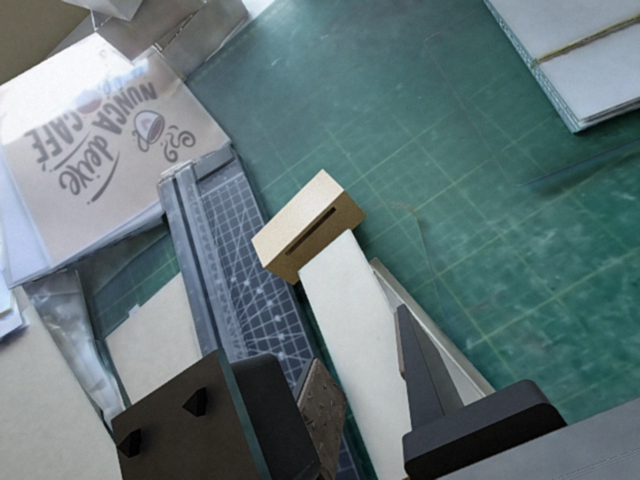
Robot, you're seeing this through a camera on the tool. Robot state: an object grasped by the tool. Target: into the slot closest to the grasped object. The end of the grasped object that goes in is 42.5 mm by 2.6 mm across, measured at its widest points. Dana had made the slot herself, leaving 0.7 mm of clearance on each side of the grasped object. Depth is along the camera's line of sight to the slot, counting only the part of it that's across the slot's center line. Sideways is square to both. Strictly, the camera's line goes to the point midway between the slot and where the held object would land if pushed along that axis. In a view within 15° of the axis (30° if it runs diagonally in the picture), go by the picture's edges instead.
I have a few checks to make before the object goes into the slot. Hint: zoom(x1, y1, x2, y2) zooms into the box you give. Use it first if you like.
zoom(230, 120, 590, 480)
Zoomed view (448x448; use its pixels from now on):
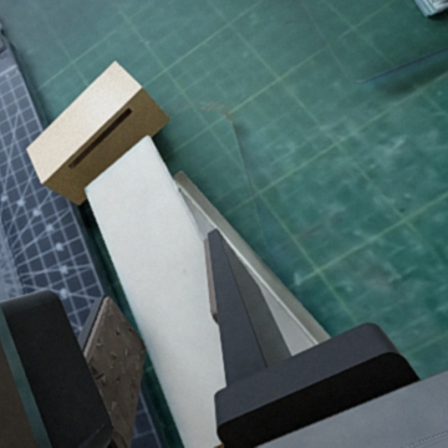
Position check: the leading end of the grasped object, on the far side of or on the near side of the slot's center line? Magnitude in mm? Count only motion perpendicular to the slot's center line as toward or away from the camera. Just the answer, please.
3.3 mm to the near side
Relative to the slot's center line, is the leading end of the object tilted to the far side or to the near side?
near side
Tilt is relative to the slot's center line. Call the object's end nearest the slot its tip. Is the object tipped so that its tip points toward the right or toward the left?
Its tip points toward the right.
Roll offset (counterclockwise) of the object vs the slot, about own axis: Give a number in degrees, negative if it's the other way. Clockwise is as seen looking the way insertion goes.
12
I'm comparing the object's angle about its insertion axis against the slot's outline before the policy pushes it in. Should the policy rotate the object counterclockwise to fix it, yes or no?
No.
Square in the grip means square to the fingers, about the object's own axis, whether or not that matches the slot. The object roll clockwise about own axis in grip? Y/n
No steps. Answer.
no
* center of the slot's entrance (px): [99, 139]
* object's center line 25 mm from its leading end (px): [135, 207]
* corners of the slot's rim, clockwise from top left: [67, 166], [128, 107], [132, 111], [72, 169]
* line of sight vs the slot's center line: 41 deg
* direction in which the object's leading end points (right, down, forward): [-0.35, -0.75, 0.56]
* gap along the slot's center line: 23.6 mm
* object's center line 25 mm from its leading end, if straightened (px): [139, 197]
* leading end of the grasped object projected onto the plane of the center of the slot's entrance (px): [96, 135]
